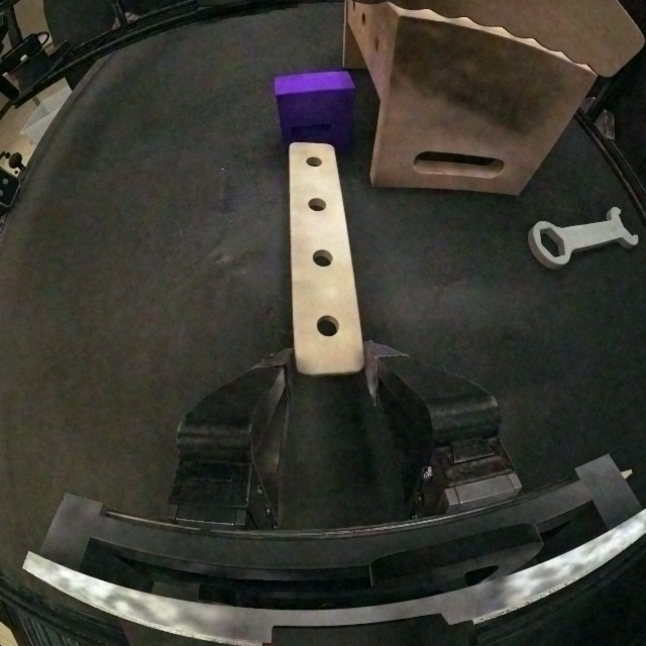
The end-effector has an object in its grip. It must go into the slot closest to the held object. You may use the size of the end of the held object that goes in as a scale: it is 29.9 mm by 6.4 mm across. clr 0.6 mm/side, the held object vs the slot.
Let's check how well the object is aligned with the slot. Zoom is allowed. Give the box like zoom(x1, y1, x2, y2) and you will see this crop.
zoom(210, 80, 400, 270)
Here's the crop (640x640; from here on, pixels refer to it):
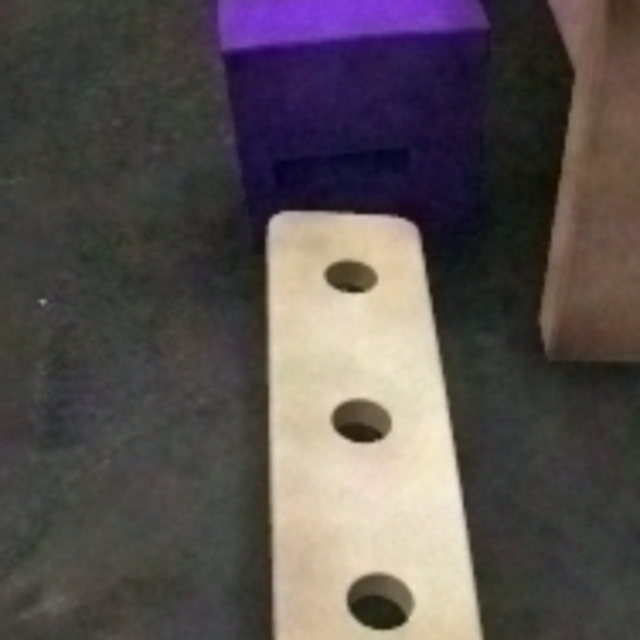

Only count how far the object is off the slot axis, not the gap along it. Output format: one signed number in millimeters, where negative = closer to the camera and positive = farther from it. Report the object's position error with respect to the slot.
-3.3

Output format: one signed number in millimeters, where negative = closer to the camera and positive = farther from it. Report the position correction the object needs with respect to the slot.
3.3

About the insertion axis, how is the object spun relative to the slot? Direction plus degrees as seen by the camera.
CW 8°

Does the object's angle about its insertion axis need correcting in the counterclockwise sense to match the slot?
Yes.
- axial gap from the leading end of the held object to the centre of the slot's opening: 23.2 mm

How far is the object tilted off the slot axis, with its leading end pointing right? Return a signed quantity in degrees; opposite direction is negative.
3

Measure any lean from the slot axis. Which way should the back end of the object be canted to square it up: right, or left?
It should be canted right.
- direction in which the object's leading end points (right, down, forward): [-0.07, -0.93, 0.35]

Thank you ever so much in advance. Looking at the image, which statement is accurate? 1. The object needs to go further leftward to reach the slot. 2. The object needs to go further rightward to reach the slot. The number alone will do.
2

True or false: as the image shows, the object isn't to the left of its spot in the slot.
False

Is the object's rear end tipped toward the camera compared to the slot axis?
yes

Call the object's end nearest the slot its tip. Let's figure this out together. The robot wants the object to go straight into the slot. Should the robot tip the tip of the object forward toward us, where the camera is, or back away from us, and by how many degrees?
Forward toward us, 3 degrees.
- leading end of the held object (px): (340, 222)
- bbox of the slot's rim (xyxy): [271, 147, 416, 187]
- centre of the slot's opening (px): (344, 166)
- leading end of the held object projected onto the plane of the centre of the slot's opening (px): (328, 157)
